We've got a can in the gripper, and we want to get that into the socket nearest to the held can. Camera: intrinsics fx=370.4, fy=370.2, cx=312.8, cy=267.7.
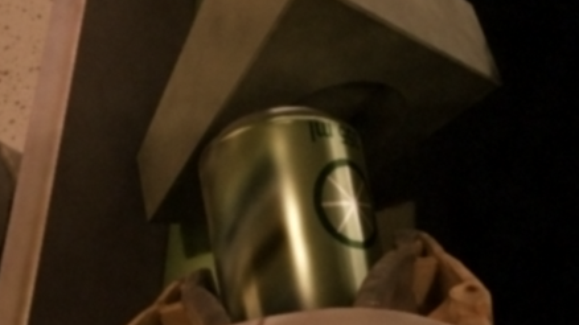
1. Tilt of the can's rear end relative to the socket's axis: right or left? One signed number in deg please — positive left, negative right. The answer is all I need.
4
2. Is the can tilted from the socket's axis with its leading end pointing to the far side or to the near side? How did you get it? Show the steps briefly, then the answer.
Leading end at (277,137)
50 mm back along its center line: (299,257)
If it were straight, that would be at (306,253)
The difference has a component of 3.8 px to the far side
At about 0.66 px/mm, that's 3.8 / 0.66 = 5.8 mm
Its rear end leans asin(5.8 / 50) = 7° that way, so its leading end points to the near side
=> Near side
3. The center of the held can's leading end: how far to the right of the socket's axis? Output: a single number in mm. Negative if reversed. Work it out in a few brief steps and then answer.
Leading end at (277,137), socket at (333,135)
Gap along the axis ≈ 4.8 mm
Pushed straight in, it lands at (274,127)
Its miss has a component of 54.6 px left
Scale that way ≈ 2.31 px/mm
Offset = 54.6 / 2.31 = 23.6 mm
=> -23.6
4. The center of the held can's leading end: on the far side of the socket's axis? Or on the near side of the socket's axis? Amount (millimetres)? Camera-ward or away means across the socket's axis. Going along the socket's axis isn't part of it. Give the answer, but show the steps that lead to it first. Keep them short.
Leading end at (277,137), socket at (333,135)
Gap along the axis ≈ 4.8 mm
Pushed straight in, it lands at (274,127)
Its miss has a component of 24.6 px to the near side
Scale that way ≈ 1.27 px/mm
Offset = 24.6 / 1.27 = 19.4 mm
=> Near side, 19.4 mm
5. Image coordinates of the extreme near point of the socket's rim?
(327,87)
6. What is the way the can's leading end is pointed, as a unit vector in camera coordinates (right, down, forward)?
[-0.18, -0.98, 0.08]
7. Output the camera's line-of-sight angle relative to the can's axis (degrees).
66°
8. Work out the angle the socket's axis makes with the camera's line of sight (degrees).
60°
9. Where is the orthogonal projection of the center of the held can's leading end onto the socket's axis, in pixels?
(336,144)
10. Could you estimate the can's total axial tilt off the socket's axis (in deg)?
8°
